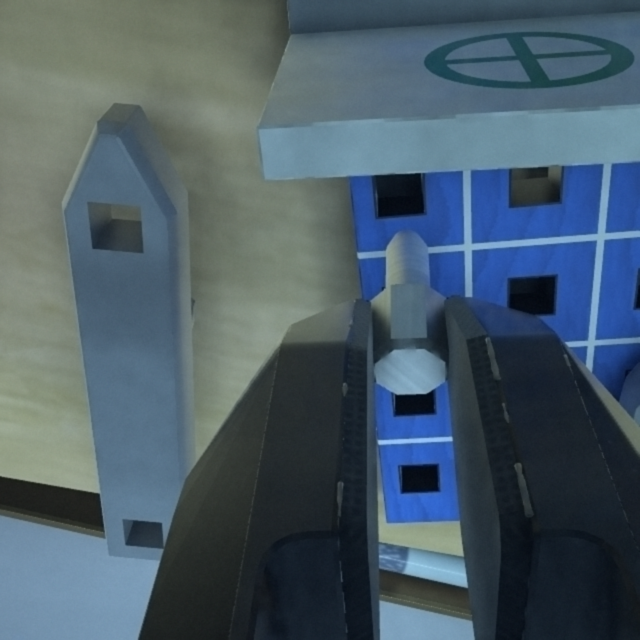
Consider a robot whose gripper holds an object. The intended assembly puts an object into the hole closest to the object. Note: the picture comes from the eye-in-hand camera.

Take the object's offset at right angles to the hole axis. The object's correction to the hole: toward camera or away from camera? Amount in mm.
Toward camera, 2.8 mm.
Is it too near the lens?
No
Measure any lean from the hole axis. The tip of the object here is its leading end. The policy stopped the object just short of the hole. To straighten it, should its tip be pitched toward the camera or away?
Its tip should be pitched away from the camera.
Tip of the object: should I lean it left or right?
Left.
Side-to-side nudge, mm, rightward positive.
-0.7 mm
